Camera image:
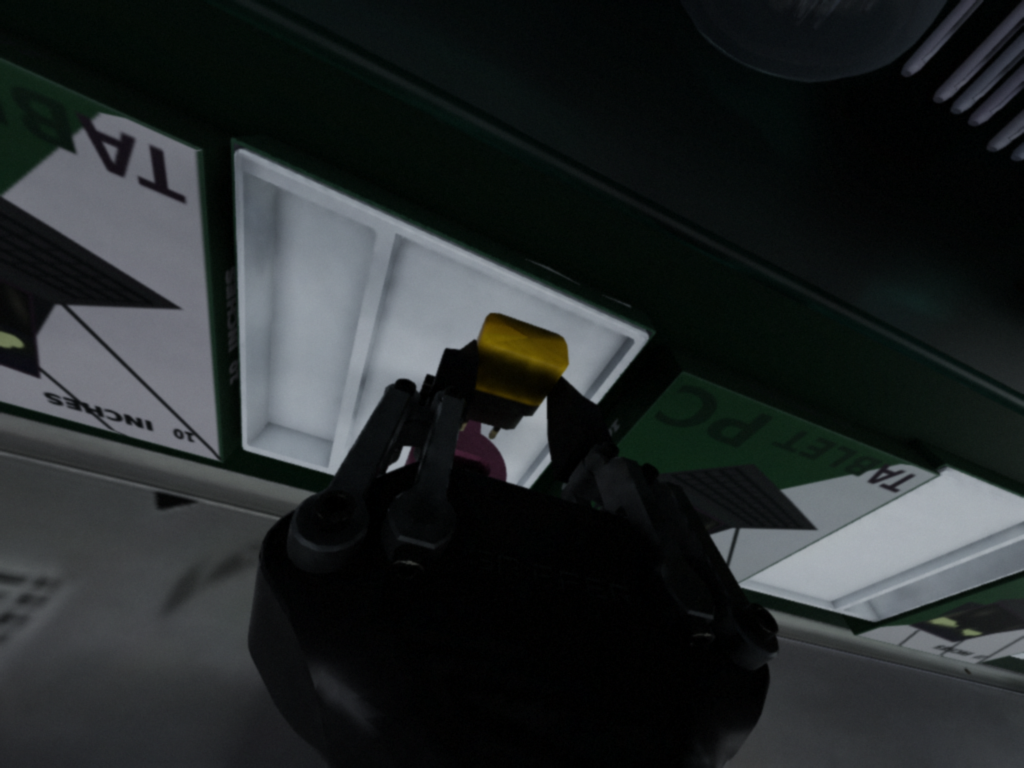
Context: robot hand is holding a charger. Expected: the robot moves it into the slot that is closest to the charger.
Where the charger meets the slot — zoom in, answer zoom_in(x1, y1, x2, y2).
zoom_in(360, 250, 630, 520)
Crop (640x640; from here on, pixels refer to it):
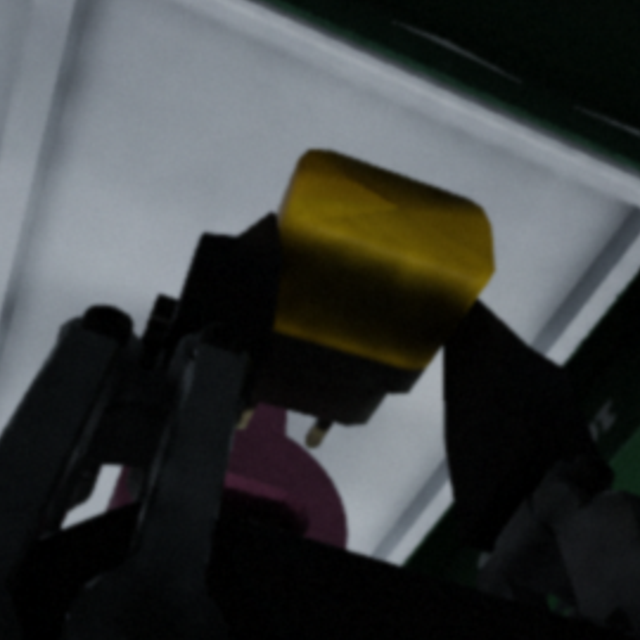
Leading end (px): x=273, y=435
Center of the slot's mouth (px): x=238, y=503
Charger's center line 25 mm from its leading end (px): x=307, y=374
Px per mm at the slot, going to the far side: 3.0
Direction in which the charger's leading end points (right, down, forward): [-0.36, 0.62, 0.69]
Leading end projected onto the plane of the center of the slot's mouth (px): x=233, y=511
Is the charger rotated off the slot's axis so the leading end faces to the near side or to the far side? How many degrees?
8.7° to the far side
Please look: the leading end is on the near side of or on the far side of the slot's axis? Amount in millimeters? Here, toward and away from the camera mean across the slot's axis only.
2.9 mm to the near side
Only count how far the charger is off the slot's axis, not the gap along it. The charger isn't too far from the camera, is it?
No, it isn't.
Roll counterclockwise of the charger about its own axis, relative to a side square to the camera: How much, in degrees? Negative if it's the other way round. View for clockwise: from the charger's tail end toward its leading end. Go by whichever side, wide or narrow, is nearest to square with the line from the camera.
17.2
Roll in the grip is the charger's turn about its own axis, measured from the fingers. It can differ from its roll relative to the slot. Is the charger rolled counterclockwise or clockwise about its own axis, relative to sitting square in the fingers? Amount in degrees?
3.1° counterclockwise
